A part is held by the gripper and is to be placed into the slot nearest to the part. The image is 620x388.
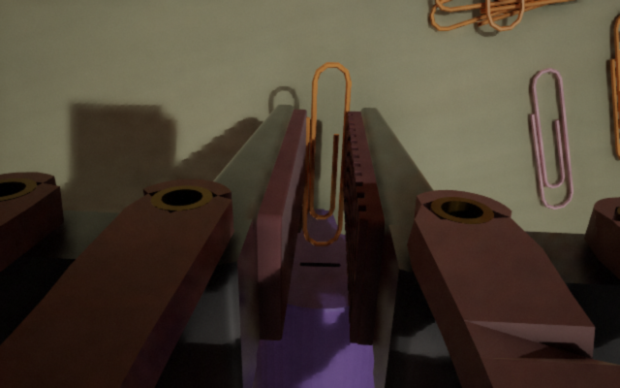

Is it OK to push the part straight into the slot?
No. Roll the part 4° clockwise, as seen from its tail end. Then push it straight in.
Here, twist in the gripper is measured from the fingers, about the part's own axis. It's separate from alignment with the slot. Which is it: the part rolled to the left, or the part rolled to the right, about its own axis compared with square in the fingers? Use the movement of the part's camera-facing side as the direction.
right
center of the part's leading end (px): (321, 246)
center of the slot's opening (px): (320, 264)
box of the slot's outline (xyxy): [299, 262, 341, 267]
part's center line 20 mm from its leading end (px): (324, 175)
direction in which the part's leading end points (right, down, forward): [-0.03, 0.91, 0.41]
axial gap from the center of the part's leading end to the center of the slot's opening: 6 mm
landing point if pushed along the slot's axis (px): (321, 264)
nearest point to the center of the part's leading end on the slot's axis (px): (320, 246)
